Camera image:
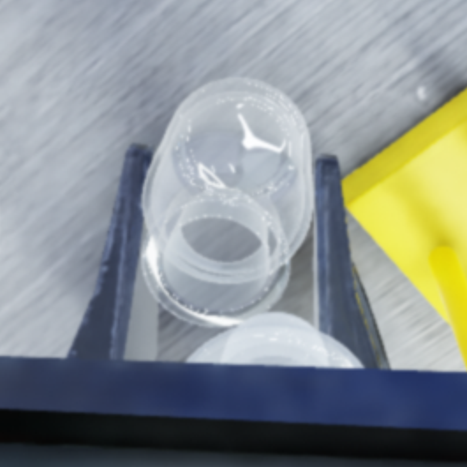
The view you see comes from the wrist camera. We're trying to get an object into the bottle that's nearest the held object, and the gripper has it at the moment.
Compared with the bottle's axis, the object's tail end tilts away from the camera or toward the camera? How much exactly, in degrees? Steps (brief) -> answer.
Leading end at (274, 357)
10 mm back along its center line: (274, 385)
If it were straight, that would be at (273, 388)
The difference has a component of 3.3 px toward the camera
At about 4.17 px/mm, that's 3.3 / 4.17 = 0.8 mm
Its tail end leans asin(0.8 / 10) = 5° that way, so its leading end points away from the camera
Final answer: toward, 5 degrees
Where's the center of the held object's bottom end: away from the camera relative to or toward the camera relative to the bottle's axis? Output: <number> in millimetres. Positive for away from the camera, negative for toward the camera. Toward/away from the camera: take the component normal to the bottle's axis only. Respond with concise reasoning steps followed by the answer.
Leading end at (274, 357), bottle at (215, 266)
Gap along the axis ≈ 15.7 mm
Pushed straight in, it lands at (276, 315)
Its miss has a component of 42.5 px away from the camera
Scale that way ≈ 3.83 px/mm
Offset = 42.5 / 3.83 = 11.1 mm
Final answer: 11.1
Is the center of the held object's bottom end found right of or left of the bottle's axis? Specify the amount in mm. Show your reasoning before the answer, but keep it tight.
Leading end at (274, 357), bottle at (215, 266)
Gap along the axis ≈ 15.7 mm
Pushed straight in, it lands at (276, 315)
Its miss has a component of 66.2 px right
Scale that way ≈ 4.45 px/mm
Offset = 66.2 / 4.45 = 14.9 mm
Final answer: right, 14.9 mm
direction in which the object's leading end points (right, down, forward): [-0.02, -0.30, 0.95]
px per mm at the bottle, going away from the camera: 3.9
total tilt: 5 degrees
